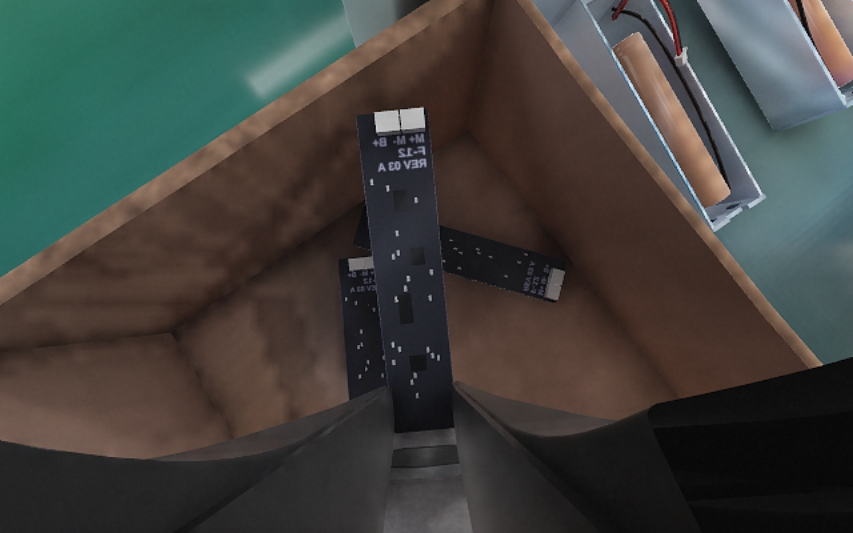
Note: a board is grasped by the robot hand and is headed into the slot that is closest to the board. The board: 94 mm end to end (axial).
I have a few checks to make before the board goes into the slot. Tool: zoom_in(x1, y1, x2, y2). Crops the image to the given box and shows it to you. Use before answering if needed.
zoom_in(180, 120, 570, 510)
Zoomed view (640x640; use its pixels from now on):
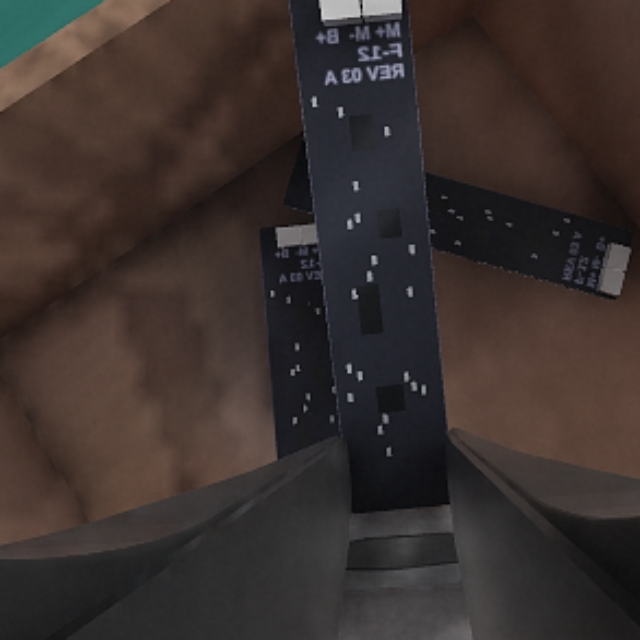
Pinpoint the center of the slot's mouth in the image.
[407, 551]
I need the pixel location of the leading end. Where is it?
[402, 507]
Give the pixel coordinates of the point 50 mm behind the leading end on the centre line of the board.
[375, 247]
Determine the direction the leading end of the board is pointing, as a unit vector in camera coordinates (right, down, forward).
[0.10, 0.99, 0.13]
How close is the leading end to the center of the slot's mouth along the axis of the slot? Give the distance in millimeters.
2 mm
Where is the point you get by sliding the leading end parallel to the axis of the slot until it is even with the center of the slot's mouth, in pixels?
[403, 515]
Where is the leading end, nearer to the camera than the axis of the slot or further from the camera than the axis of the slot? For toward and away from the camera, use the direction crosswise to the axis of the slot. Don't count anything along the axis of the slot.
Further
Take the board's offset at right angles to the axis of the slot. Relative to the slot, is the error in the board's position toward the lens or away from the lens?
Away from the lens
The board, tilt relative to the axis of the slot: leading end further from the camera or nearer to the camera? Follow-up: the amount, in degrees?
Nearer, 5 deg
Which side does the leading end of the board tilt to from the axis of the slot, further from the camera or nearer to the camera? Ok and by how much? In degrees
Nearer, 5 deg
